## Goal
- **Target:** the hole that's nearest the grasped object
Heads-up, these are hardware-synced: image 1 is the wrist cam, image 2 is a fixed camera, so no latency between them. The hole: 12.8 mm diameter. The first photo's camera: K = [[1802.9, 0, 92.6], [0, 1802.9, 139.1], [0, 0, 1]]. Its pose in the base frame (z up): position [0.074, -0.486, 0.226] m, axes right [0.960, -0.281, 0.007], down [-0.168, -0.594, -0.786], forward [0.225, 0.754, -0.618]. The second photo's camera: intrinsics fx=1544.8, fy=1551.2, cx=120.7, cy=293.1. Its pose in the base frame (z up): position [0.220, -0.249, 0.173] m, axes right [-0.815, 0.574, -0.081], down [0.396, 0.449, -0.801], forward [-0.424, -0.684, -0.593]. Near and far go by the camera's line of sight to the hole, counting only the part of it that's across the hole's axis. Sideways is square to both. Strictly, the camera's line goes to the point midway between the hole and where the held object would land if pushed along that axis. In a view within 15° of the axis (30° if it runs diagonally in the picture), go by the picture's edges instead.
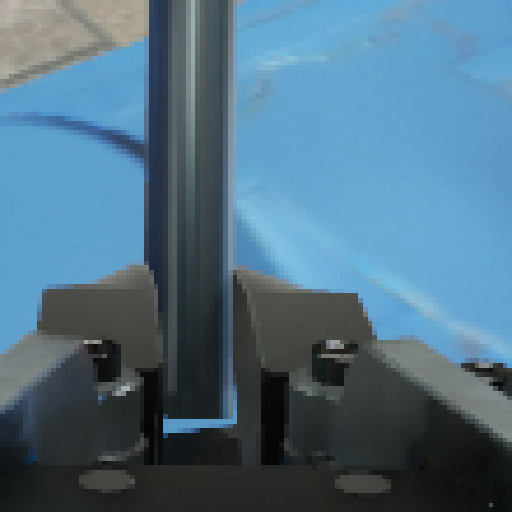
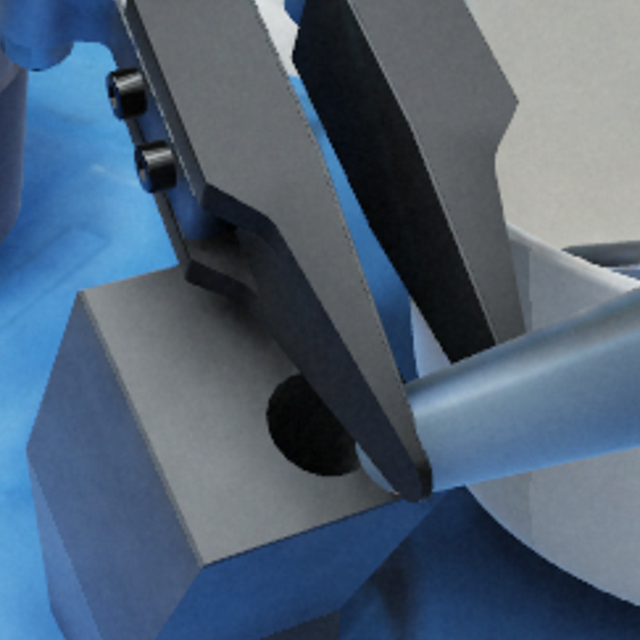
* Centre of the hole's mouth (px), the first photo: [246, 454]
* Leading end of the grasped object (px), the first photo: [187, 416]
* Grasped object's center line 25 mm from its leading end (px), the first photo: [189, 218]
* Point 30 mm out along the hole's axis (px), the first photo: [220, 220]
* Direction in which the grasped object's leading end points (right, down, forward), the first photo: [-0.02, 0.99, -0.10]
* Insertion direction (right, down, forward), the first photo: [0.12, 0.97, 0.20]
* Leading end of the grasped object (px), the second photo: [406, 441]
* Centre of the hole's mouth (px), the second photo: [322, 423]
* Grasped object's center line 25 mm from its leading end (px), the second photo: [496, 413]
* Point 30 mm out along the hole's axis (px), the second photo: [418, 284]
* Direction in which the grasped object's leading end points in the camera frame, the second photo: [-0.15, 0.20, 0.97]
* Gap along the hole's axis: 3.7 mm
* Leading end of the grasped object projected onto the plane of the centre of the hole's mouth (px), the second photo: [395, 455]
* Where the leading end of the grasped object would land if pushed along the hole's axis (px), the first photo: [190, 443]
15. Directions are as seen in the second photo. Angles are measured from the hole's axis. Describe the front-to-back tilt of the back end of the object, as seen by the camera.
Leaning toward the camera
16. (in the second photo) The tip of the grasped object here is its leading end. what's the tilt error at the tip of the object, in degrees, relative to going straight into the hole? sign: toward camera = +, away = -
-17°
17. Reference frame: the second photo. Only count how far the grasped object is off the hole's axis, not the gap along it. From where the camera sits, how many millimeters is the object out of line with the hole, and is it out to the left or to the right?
8.5 mm, to the right
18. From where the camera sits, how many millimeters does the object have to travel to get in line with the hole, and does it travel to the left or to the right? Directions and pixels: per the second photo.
8.5 mm, to the left
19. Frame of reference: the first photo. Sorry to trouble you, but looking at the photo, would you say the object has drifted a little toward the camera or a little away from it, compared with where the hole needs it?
away
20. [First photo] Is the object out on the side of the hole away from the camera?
Yes
